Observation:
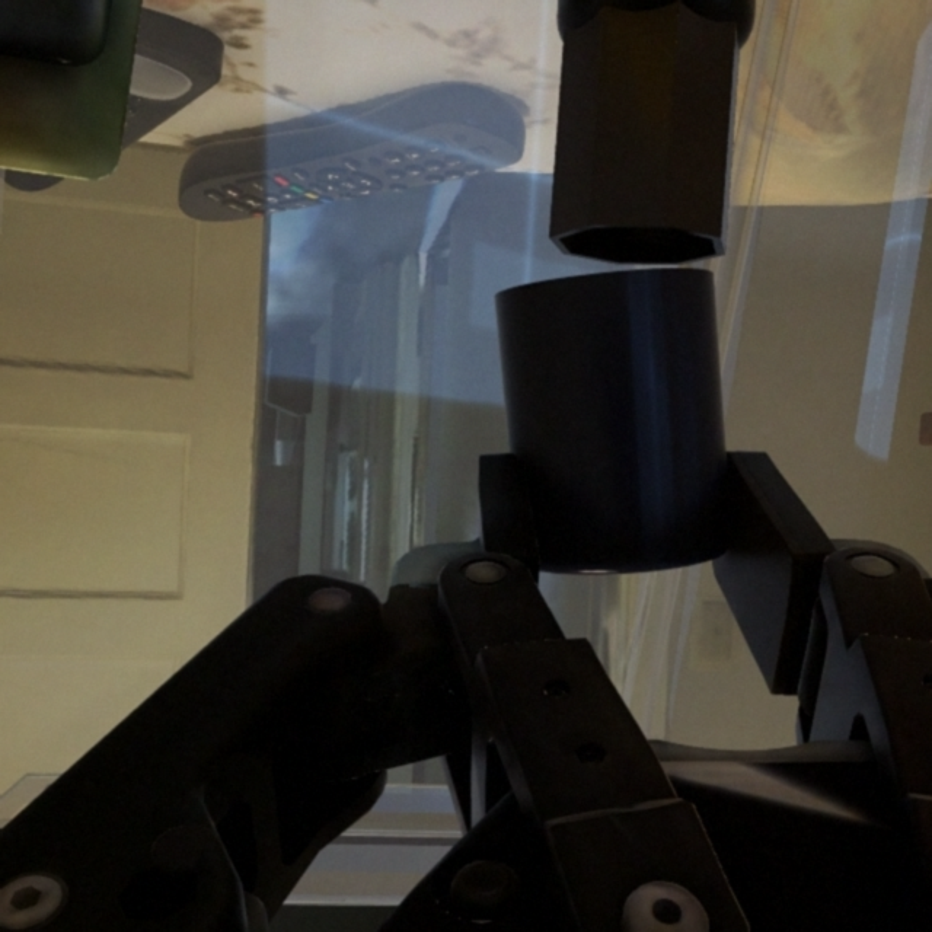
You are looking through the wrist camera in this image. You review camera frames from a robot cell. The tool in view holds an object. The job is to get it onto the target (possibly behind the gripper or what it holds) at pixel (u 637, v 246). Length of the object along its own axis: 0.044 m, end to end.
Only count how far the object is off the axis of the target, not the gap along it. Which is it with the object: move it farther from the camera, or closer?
Move it farther from the camera, 2.9 mm.
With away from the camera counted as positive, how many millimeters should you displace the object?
2.9 mm
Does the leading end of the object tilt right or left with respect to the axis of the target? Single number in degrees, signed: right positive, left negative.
-9
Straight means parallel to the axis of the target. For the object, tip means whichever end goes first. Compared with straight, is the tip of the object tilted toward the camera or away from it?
The tip is tilted 5° toward the camera.
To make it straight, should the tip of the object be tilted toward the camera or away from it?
The tip should be tilted 5° away from the camera.
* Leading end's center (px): (602,285)
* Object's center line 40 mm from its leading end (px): (622,534)
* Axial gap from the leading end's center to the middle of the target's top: 7.0 mm
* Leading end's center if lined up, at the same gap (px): (634,290)
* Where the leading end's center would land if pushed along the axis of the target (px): (605,241)
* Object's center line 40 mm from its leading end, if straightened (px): (584,536)
